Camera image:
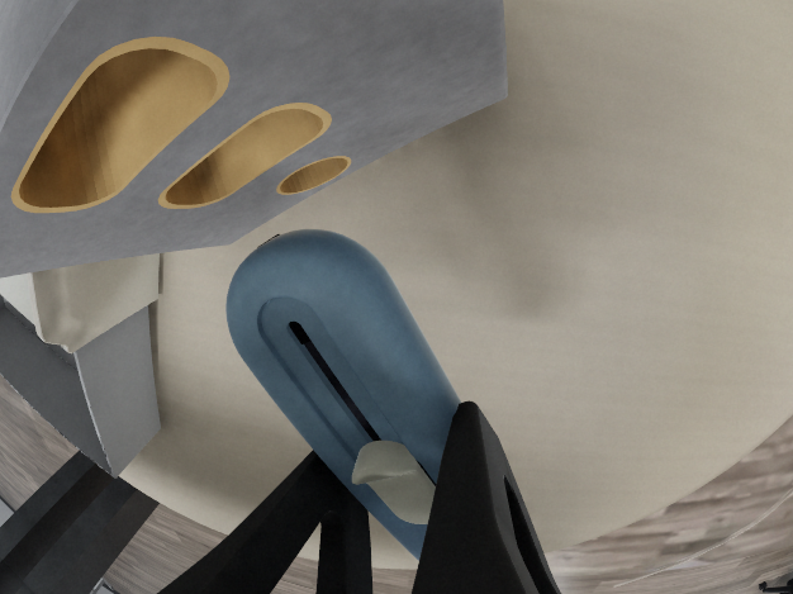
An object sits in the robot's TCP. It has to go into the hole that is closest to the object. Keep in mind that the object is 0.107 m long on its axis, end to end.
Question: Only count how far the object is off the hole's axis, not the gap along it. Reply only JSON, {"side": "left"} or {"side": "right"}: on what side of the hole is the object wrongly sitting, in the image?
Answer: {"side": "left"}
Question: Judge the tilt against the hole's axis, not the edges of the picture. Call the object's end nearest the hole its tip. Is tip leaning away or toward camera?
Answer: toward
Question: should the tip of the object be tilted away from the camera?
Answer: yes
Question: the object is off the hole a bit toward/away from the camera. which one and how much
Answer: toward, 10.3 mm
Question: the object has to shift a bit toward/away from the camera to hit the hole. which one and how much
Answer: away, 10.3 mm
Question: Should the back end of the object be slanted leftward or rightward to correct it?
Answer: It should be slanted leftward.
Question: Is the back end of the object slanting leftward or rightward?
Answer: It slants rightward.
